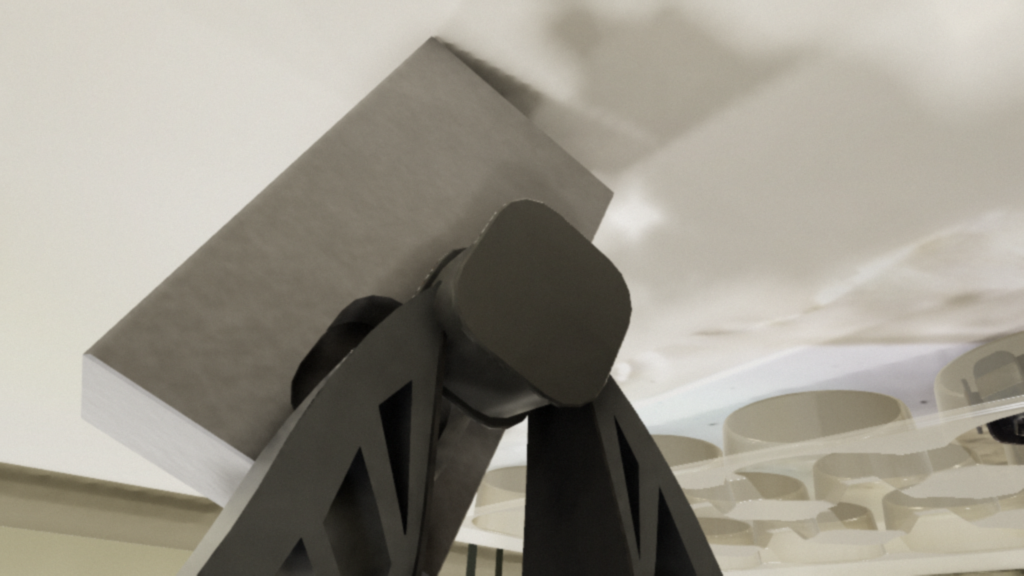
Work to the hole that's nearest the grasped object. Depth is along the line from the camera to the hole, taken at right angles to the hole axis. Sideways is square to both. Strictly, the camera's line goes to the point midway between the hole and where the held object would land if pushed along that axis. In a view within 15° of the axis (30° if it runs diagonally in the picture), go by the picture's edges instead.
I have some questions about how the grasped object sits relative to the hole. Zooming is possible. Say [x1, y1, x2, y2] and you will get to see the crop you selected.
[230, 166, 640, 576]
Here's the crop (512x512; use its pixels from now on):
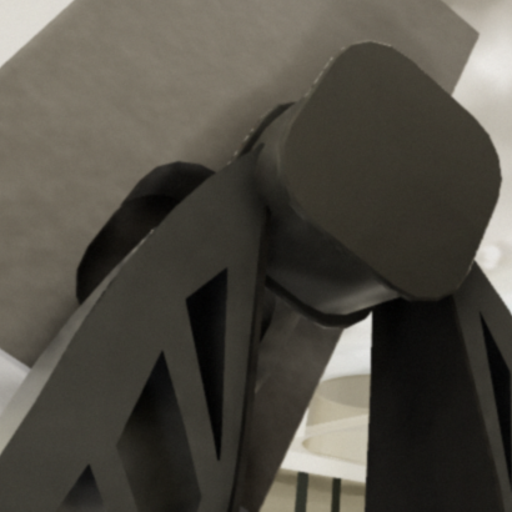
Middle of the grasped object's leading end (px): [312, 213]
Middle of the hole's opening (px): [204, 276]
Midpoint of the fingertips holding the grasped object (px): [358, 168]
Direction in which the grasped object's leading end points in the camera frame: [-0.53, 0.33, 0.78]
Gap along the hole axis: 14.2 mm
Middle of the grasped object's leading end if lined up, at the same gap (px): [247, 242]
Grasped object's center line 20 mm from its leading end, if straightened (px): [395, 151]
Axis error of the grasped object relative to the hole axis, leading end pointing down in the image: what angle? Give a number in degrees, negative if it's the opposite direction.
-4
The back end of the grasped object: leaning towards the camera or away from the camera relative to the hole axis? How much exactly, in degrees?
Towards, 4°
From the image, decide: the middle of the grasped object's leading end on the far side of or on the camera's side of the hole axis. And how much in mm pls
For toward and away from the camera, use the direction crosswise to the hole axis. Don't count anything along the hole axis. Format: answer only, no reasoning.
Far side, 10.8 mm
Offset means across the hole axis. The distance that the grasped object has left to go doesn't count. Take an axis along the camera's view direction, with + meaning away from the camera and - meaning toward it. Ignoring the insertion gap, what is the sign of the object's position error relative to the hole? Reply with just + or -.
+
